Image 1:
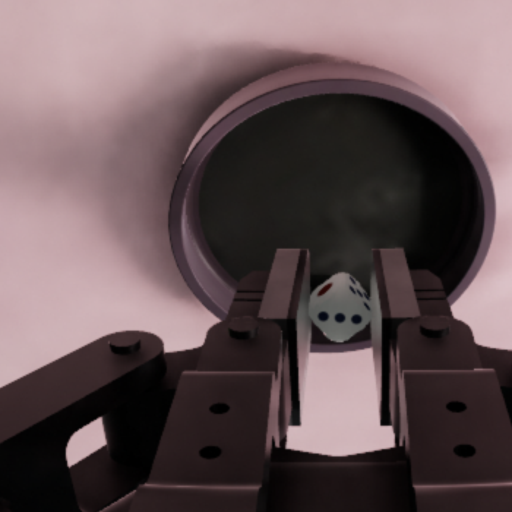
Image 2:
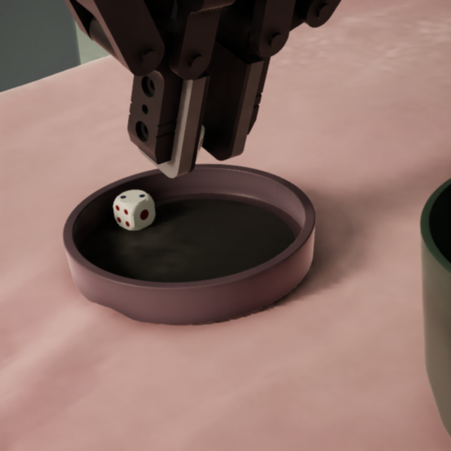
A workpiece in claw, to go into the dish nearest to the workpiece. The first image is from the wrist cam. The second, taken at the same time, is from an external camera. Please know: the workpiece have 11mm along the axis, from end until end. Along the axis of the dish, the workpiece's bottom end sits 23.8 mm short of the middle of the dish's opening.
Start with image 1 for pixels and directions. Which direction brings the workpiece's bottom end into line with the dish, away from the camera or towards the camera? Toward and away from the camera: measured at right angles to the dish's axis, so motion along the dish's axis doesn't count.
Towards

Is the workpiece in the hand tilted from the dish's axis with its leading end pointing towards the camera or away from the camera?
Away

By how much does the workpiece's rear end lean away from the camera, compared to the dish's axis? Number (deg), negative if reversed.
-16

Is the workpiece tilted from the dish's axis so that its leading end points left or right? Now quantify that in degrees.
Right, 4 deg
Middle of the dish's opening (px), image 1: (334, 233)
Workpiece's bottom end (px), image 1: (340, 296)
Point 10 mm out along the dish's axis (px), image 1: (337, 257)
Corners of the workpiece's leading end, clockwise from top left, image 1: (307, 293), (344, 266), (374, 300), (337, 326)
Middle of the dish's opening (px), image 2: (188, 219)
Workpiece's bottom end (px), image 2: (181, 154)
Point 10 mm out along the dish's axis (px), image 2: (186, 193)
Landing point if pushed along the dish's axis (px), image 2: (187, 218)
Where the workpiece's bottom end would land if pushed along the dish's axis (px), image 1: (333, 236)

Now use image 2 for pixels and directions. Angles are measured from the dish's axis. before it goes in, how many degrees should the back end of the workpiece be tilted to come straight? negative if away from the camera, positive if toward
-9°
